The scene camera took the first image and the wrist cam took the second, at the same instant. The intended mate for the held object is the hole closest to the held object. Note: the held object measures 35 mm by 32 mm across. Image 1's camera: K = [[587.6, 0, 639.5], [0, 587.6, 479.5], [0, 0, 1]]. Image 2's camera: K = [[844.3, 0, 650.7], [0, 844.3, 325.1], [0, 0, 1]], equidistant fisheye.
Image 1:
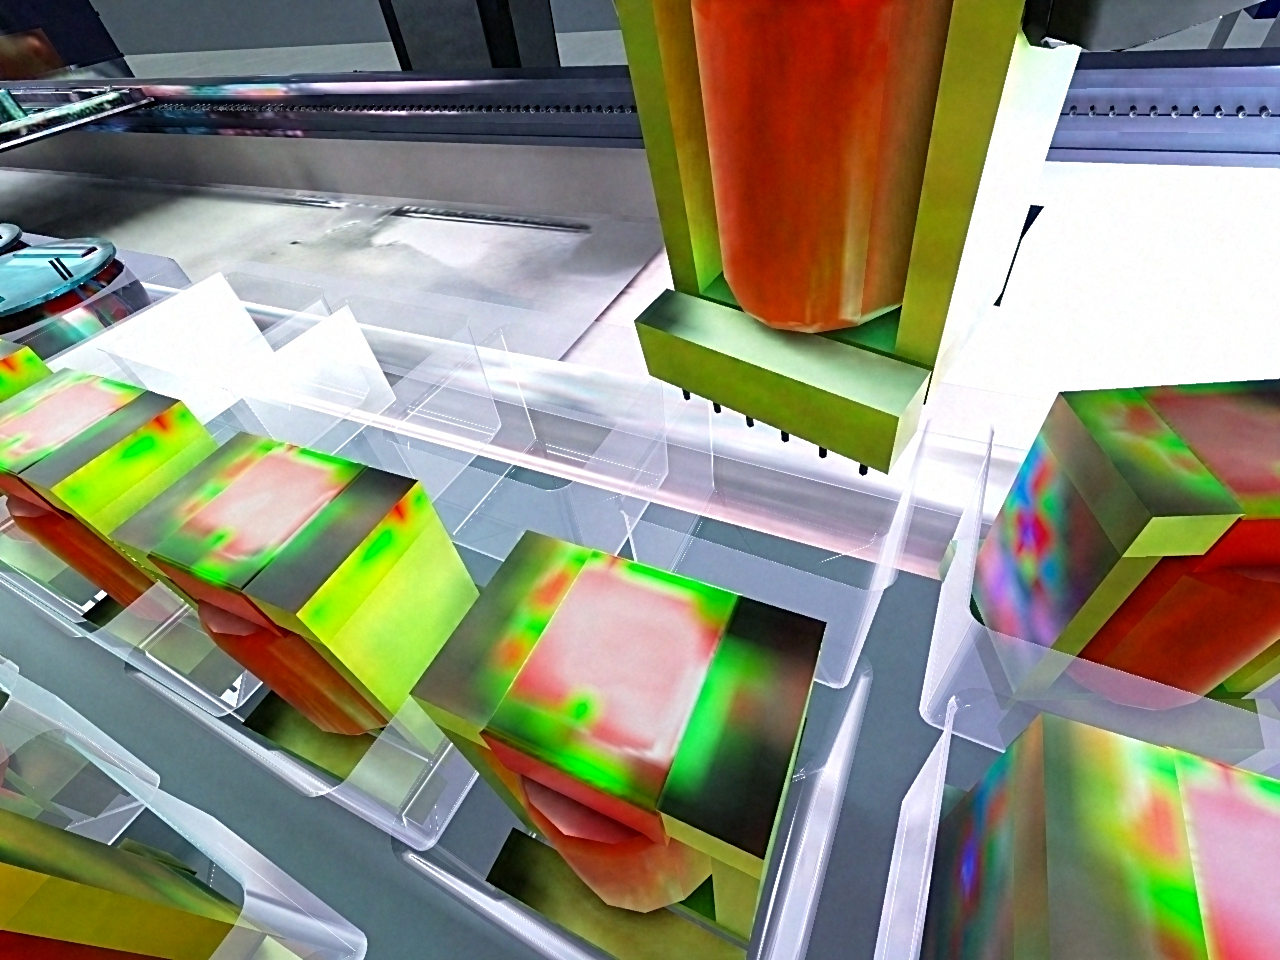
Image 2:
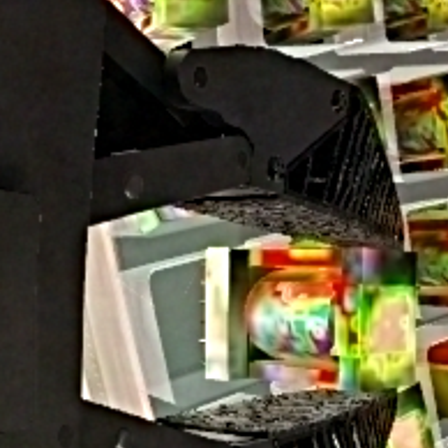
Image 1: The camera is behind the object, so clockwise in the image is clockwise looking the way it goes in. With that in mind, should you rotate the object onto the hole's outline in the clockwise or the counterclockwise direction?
Rotate it in the counterclockwise direction.

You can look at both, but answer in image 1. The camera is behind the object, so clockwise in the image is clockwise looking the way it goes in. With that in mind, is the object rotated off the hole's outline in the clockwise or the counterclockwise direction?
It's rotated off in the clockwise direction.

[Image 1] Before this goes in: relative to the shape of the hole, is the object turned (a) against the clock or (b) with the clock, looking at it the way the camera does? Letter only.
b

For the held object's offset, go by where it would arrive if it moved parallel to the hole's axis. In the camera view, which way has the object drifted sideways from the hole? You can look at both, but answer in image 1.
To the right

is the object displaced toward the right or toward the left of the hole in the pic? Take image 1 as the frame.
toward the right

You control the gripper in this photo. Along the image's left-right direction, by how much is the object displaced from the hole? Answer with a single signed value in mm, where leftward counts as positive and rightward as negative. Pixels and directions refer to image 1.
-5.2 mm

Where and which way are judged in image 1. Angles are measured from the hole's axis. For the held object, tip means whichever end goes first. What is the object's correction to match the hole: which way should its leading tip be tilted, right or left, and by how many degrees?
Left, 4.1 degrees

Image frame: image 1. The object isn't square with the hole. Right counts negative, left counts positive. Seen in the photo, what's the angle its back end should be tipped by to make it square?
-4.1°

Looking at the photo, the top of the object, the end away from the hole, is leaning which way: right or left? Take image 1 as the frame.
left

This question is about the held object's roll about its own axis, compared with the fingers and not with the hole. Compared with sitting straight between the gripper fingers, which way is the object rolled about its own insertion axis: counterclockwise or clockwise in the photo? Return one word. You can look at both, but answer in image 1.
counterclockwise

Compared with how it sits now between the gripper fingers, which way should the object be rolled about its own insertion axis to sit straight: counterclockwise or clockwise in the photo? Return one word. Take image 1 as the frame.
clockwise

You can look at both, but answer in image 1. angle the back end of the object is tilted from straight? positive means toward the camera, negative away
+9.6°
